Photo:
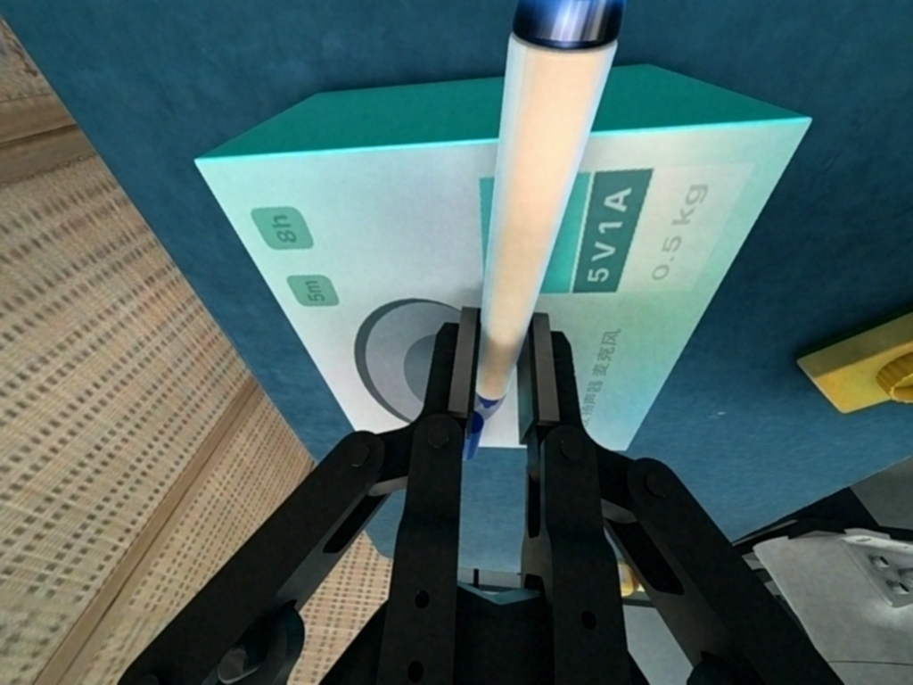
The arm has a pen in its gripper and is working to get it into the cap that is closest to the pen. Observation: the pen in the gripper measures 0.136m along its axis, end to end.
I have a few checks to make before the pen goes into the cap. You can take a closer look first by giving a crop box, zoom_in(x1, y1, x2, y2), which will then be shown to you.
zoom_in(400, 340, 520, 460)
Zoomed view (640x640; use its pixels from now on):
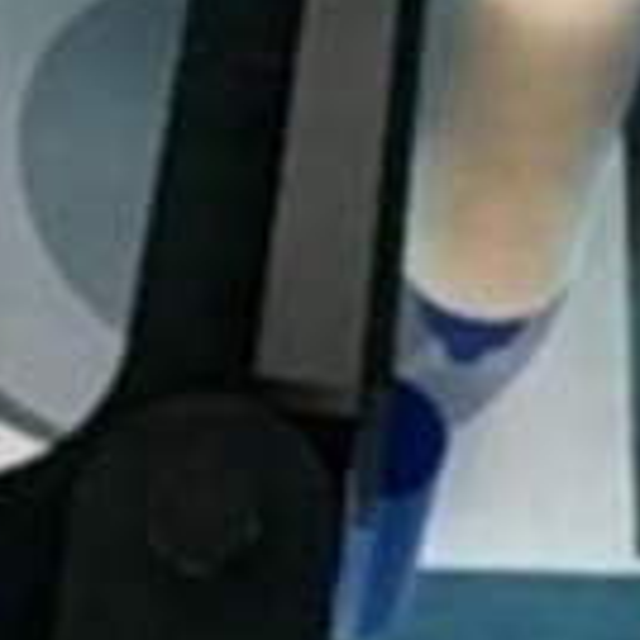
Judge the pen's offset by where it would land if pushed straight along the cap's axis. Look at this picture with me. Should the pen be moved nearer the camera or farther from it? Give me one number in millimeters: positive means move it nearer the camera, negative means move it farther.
+2.9 mm
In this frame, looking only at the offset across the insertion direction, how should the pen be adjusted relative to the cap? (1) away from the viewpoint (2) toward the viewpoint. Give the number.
2
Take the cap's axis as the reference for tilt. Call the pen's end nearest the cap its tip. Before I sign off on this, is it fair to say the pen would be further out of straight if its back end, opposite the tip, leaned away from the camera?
No
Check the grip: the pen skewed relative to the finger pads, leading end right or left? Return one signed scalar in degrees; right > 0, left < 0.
0
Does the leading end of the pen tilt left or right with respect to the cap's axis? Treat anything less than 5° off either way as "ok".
ok
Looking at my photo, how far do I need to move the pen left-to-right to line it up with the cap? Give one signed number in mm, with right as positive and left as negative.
-6.6 mm
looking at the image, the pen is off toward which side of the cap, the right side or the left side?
the right side
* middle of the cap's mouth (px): (373, 433)
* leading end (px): (464, 344)
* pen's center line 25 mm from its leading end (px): (491, 219)
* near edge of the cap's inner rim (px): (360, 495)
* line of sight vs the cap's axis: 32°
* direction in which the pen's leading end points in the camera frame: [0.00, 0.55, 0.83]
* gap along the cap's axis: 13.0 mm
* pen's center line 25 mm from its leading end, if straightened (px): (504, 164)
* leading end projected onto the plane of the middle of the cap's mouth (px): (447, 423)
